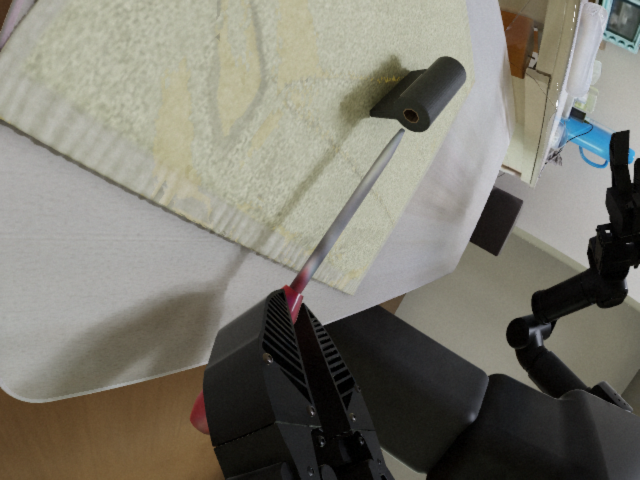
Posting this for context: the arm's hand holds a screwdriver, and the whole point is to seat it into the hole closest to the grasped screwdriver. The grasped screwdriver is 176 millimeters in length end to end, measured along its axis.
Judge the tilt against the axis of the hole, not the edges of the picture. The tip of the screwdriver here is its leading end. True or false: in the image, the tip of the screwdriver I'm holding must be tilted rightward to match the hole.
True
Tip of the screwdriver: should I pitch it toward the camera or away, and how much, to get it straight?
Away, 4.7°
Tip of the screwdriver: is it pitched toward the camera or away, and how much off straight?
Toward, 4.7°
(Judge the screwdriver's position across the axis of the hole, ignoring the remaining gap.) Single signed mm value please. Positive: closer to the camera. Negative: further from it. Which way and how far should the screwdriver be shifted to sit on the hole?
10
